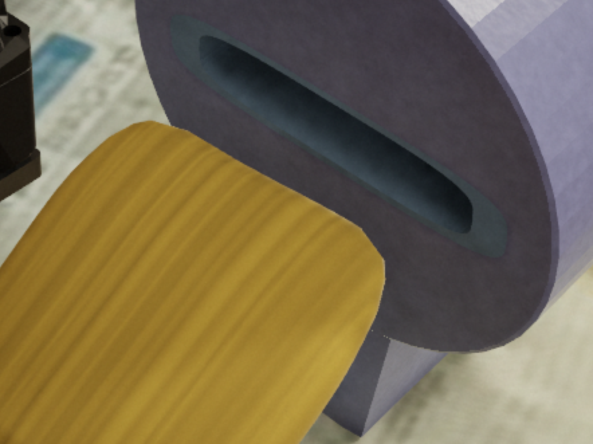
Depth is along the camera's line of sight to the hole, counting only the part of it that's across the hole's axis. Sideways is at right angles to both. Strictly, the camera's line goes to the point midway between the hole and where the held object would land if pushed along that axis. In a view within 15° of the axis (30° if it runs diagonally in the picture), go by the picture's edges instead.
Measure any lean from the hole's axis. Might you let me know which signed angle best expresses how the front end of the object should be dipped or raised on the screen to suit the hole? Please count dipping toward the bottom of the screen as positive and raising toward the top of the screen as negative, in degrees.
+14°

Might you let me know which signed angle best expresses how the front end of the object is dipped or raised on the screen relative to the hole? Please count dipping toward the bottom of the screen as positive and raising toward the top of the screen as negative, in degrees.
-14°

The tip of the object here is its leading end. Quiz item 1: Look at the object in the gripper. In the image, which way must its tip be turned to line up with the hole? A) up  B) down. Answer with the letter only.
B

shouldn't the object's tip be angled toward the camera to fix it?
no
